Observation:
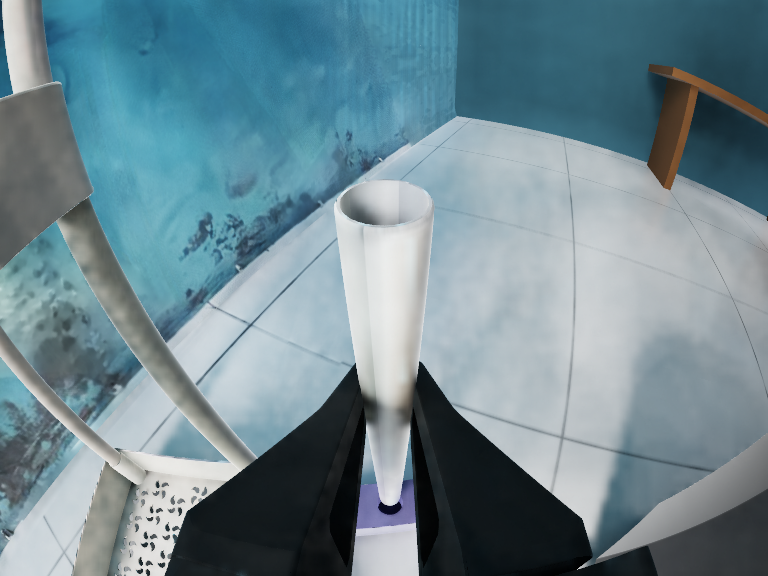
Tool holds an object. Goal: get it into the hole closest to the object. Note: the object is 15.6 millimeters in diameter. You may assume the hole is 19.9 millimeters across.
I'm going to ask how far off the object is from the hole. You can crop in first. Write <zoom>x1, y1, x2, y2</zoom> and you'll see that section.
<zoom>340, 450, 440, 550</zoom>
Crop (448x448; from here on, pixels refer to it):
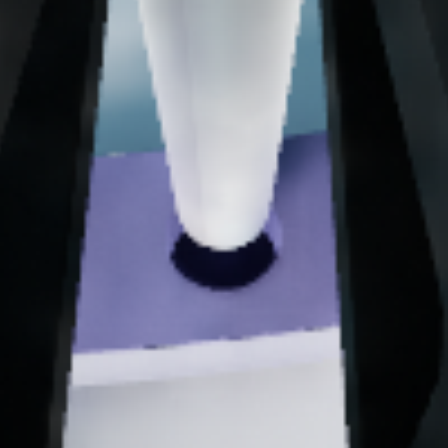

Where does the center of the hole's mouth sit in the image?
(222,236)

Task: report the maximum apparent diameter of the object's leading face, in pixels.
91

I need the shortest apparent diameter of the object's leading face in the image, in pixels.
84

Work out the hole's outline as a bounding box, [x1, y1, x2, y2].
[164, 183, 281, 290]

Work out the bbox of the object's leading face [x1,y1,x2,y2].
[178, 165, 269, 249]

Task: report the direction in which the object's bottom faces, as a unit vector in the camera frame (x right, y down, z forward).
[0.02, 0.70, 0.71]

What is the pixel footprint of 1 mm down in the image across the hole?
5.4

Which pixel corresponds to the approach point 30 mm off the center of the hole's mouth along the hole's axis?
(221,197)

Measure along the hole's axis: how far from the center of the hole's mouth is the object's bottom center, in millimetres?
Can't tell exactly from nearly end-on: roughly 0 to 25 mm. A look from the side would settle it.

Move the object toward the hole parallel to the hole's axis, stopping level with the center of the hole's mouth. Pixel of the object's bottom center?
(223,207)

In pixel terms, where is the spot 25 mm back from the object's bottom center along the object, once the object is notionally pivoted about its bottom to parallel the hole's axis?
(222,172)

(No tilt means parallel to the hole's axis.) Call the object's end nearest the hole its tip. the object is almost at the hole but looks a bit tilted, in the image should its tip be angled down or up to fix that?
its tip should be angled down.

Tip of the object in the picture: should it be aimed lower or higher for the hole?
lower

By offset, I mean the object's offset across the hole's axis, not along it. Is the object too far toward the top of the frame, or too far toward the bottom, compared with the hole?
Too far toward the top

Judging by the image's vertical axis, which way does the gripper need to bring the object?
Down

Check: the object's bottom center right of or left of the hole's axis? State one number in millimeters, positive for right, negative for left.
0.2
